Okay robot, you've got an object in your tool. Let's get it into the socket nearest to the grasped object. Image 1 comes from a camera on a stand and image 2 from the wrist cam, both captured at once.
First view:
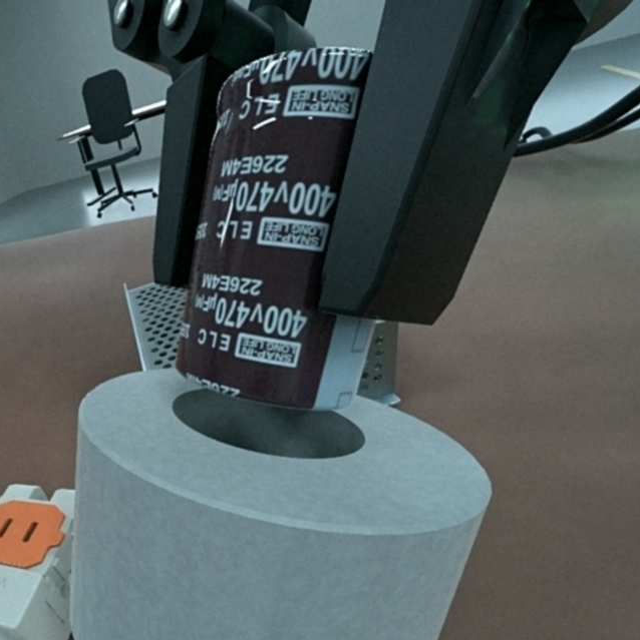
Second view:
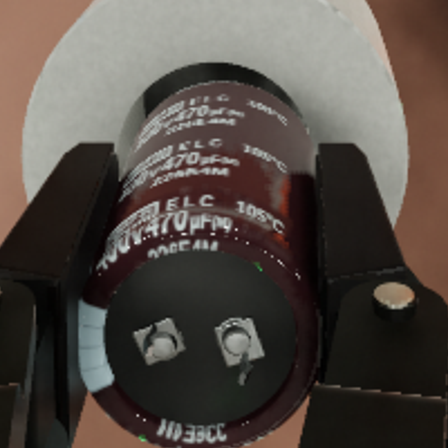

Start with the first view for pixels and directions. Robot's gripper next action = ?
Tilt the object's back end 2 degrees left and 4 degrees closer to the camera, pivoting on its leading end. Move the object 0.0018 m right and 0.0009 m closer to the camera. Then push it straight in.

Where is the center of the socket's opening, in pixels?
(263,415)

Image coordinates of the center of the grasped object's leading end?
(259,383)

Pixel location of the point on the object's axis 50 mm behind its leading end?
(326,73)

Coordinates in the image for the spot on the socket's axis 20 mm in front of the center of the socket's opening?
(283,306)

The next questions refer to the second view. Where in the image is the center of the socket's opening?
(214,158)

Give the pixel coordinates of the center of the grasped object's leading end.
(223,168)

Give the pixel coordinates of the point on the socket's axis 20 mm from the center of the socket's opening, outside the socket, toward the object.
(203,207)

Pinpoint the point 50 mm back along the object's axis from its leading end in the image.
(196,360)

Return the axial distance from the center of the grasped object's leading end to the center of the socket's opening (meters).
0.0056 m

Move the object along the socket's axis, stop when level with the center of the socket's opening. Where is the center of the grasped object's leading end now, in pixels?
(226,156)

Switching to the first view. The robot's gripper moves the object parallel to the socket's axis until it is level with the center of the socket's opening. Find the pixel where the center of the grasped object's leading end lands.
(254,412)

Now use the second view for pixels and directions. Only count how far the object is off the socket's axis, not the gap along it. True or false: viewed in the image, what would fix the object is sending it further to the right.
False

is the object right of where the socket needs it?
yes
